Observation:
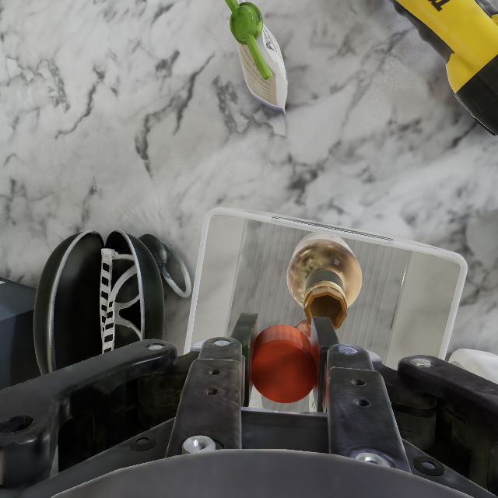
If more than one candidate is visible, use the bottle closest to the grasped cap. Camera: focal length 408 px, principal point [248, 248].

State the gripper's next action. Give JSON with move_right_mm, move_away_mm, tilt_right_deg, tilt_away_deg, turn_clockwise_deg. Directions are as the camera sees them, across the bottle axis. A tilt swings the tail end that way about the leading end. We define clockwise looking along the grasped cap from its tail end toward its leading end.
{"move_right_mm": 15.5, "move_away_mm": -9.8, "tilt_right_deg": -6, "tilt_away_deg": -1, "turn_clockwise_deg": 0}

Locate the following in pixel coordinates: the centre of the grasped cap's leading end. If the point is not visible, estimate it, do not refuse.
[282, 352]

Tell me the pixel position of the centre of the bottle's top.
[325, 311]

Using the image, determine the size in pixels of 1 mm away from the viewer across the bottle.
2.2

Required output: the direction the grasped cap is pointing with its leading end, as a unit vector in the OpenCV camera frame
[0.07, -0.14, 0.99]

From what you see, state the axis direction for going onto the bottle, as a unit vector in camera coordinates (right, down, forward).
[0.17, -0.11, 0.98]

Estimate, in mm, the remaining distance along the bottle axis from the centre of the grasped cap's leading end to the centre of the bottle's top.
Hard to tell when looking along the axis: probably 29 to 49 mm. A side view would help.

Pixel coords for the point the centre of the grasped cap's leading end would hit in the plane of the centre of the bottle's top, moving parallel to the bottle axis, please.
[288, 327]

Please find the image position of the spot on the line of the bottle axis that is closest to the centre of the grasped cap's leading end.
[326, 334]
